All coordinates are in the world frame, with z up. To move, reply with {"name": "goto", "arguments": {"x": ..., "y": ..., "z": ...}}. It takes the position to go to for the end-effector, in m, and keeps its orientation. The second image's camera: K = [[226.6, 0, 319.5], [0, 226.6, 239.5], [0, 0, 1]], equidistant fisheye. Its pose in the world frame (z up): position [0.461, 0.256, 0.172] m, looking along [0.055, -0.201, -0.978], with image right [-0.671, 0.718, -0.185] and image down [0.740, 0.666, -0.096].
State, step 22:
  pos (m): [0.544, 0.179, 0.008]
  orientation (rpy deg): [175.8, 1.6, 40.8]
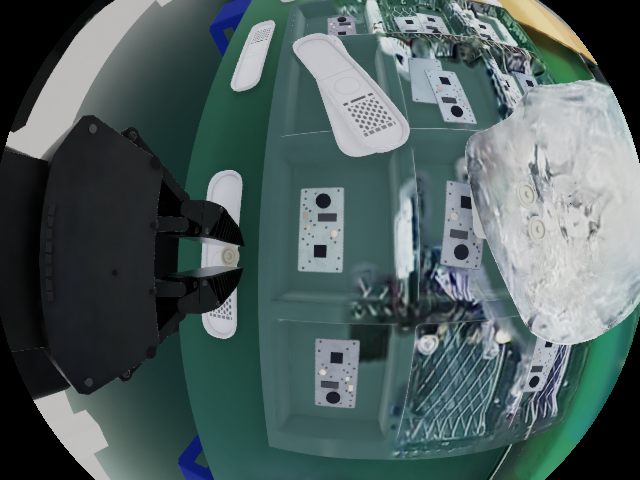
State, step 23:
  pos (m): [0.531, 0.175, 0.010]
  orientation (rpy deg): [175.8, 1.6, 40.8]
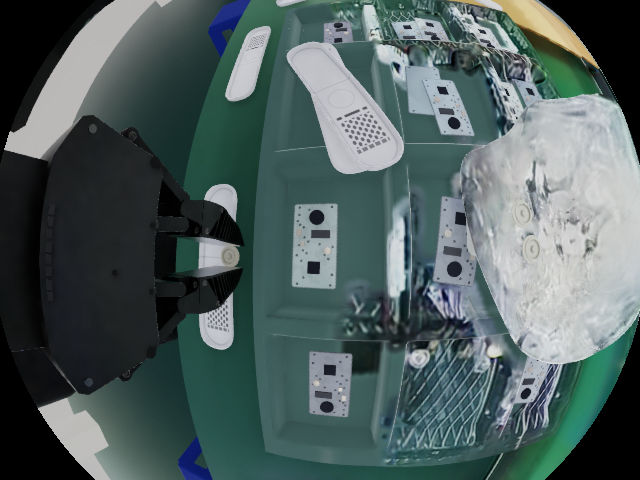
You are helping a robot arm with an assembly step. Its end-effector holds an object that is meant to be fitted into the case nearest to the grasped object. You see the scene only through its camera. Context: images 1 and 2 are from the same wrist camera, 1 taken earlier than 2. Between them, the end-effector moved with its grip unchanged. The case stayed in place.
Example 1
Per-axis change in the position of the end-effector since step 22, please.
[-0.013, -0.004, 0.002]
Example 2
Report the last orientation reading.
[175.8, 1.6, 40.8]
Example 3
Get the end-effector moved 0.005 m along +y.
{"name": "goto", "arguments": {"x": 0.531, "y": 0.180, "z": 0.010}}
